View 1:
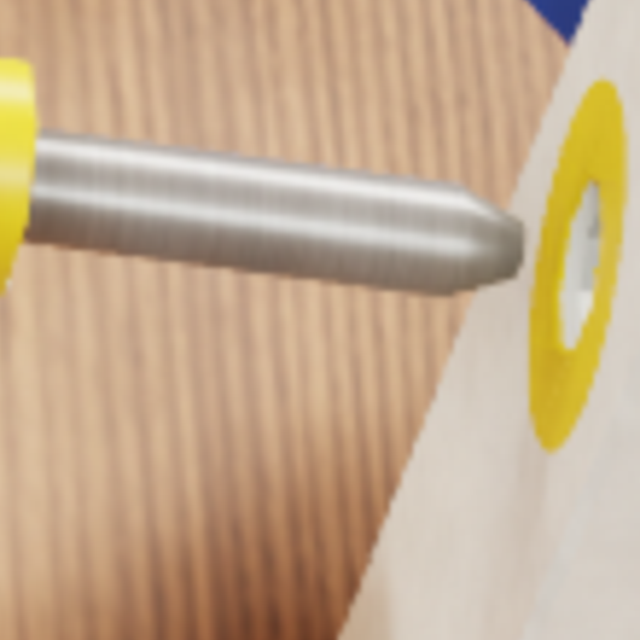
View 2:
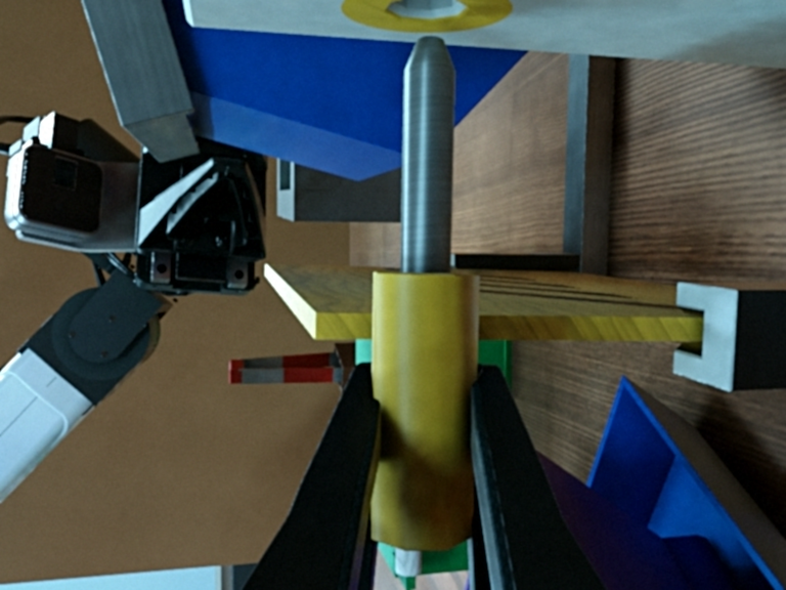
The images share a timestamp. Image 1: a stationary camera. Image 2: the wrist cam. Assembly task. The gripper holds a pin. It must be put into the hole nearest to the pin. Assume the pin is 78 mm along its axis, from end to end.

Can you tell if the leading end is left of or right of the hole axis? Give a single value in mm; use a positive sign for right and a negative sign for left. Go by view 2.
1
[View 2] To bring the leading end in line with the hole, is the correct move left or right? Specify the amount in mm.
Left, 1 mm
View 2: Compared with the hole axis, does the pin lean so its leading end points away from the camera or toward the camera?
Away
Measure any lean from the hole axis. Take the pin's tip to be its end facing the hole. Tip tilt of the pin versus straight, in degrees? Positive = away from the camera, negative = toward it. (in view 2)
+1.7°
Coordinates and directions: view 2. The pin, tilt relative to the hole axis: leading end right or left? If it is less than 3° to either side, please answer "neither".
neither
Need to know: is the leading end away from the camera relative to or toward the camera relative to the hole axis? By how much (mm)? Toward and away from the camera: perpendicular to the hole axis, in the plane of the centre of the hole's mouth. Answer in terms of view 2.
Away, 2 mm
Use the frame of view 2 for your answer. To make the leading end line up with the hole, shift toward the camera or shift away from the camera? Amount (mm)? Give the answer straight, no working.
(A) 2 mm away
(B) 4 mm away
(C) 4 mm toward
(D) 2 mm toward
D
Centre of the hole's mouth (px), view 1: (577, 264)
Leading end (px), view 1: (519, 250)
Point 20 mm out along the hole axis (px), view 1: (294, 224)
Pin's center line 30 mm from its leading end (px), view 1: (96, 194)
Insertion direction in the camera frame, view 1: [0.98, 0.14, 0.14]
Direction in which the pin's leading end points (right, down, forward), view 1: [0.98, 0.12, 0.17]
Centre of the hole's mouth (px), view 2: (426, 10)
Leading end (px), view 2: (430, 38)
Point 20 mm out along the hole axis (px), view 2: (424, 144)
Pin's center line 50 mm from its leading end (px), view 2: (423, 359)
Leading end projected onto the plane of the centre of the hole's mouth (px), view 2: (431, 14)
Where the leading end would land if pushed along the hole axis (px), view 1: (571, 257)
